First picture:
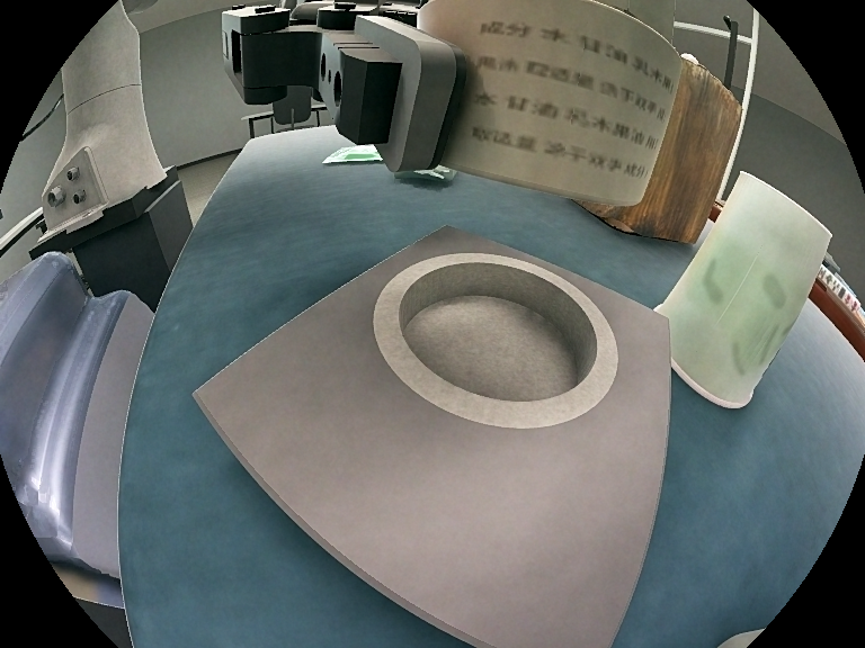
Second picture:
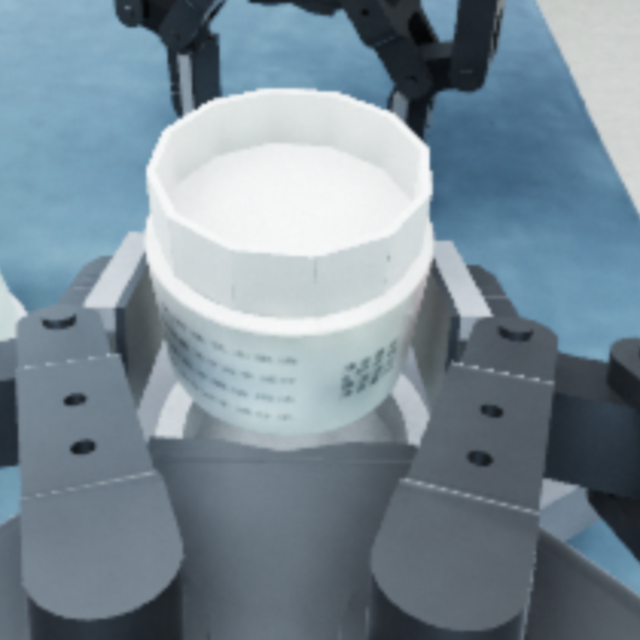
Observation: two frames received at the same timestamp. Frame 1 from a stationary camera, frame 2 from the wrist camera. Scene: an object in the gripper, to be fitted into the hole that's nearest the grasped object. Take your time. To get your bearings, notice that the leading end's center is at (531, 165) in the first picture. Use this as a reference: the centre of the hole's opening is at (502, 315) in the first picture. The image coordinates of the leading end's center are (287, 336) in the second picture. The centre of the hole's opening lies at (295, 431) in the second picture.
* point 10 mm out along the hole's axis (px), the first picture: (510, 284)
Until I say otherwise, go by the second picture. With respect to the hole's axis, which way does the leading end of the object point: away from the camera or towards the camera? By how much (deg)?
away, 1°
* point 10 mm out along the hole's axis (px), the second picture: (296, 405)
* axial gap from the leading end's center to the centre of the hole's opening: 38.1 mm
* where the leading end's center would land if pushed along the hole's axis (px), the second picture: (285, 447)
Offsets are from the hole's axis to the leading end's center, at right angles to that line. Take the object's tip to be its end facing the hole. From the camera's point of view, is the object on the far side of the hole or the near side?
The near side
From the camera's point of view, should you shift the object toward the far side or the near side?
The far side
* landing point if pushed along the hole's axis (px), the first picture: (499, 304)
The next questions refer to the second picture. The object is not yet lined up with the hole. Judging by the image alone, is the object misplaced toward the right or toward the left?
Toward the left
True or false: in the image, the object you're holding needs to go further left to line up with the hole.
False
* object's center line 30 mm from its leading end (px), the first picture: (551, 33)
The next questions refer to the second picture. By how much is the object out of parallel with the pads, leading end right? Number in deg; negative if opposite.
0
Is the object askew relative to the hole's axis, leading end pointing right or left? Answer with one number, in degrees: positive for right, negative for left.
0
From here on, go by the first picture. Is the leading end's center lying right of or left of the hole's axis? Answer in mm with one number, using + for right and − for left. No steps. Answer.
-1.5
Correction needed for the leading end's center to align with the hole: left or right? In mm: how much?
right, 1.5 mm
